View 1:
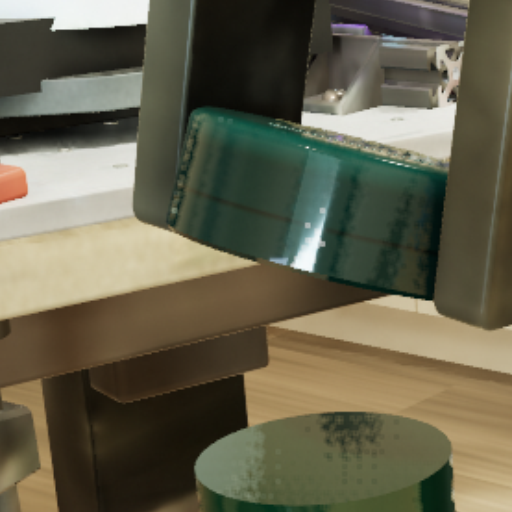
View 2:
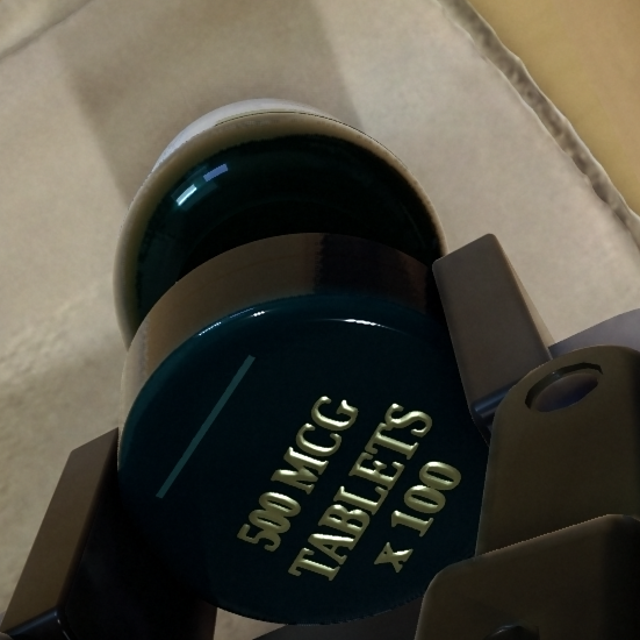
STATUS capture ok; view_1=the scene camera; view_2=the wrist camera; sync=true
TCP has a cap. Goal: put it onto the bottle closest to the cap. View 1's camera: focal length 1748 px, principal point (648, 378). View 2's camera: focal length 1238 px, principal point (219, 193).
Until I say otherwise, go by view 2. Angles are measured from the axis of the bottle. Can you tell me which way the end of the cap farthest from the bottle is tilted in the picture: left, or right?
Right

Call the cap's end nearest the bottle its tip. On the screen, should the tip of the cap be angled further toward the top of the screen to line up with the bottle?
No

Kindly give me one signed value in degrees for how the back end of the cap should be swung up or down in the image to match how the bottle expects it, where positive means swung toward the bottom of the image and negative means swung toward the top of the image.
-19°

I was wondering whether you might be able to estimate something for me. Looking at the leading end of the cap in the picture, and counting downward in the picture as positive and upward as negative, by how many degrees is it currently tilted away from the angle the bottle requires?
-19°

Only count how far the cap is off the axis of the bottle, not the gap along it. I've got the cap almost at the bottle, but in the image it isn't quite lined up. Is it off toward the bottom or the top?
bottom

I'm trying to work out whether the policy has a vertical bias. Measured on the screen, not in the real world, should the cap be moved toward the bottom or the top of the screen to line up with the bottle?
Top

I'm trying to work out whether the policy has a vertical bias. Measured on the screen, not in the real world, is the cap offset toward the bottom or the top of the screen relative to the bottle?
Bottom
